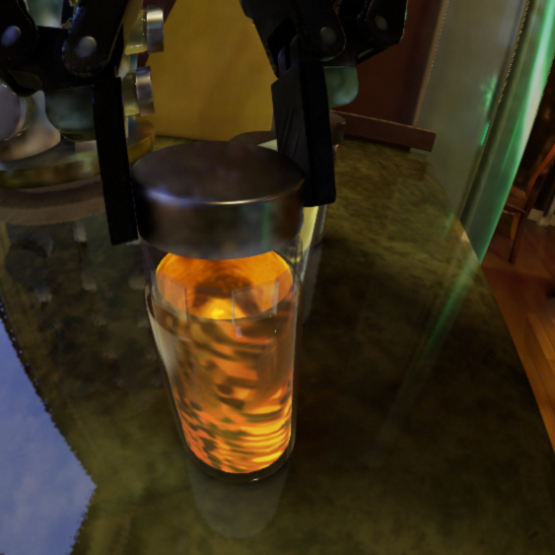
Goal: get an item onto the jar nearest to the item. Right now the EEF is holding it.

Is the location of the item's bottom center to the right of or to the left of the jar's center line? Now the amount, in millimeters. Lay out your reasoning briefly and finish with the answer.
Bottom at (218, 212), jar at (223, 242)
Gap along the axis ≈ 2.2 mm
Pushed straight on, it lands at (218, 219)
Its miss has a component of 5.7 px left
Scale that way ≈ 3.9 px/mm
Offset = 5.7 / 3.9 = 1.5 mm
=> Left, 1.5 mm

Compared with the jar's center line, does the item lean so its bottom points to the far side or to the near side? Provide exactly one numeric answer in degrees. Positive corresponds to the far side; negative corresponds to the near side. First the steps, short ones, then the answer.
If it were straight, the item would be seen about 63° from end-on
It's seen about 64° from end-on
Its back end leans 64 - 63 = 1° to the far side, so its bottom points to the near side
=> -1

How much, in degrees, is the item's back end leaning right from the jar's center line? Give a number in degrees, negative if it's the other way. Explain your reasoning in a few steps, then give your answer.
Bottom at (218, 212)
10 mm back along its center line: (219, 176)
If it were straight, that would be at (219, 176)
The difference has a component of 0.6 px left
At about 3.93 px/mm, that's 0.6 / 3.93 = 0.2 mm
Its back end leans asin(0.2 / 10) = 1° that way, so its bottom points right
=> -1

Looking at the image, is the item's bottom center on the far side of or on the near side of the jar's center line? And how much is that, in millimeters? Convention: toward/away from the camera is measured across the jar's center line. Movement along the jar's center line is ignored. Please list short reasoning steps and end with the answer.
Bottom at (218, 212), jar at (223, 242)
Gap along the axis ≈ 2.2 mm
Pushed straight on, it lands at (218, 219)
Its miss has a component of 22.2 px to the far side
Scale that way ≈ 1.94 px/mm
Offset = 22.2 / 1.94 = 11.4 mm
=> Far side, 11.4 mm

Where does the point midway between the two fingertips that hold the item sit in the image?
(225, 228)

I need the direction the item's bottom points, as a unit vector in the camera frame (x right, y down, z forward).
[-0.18, 0.82, 0.54]

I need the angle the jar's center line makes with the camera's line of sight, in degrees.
59°

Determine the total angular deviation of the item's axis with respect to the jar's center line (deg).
1°
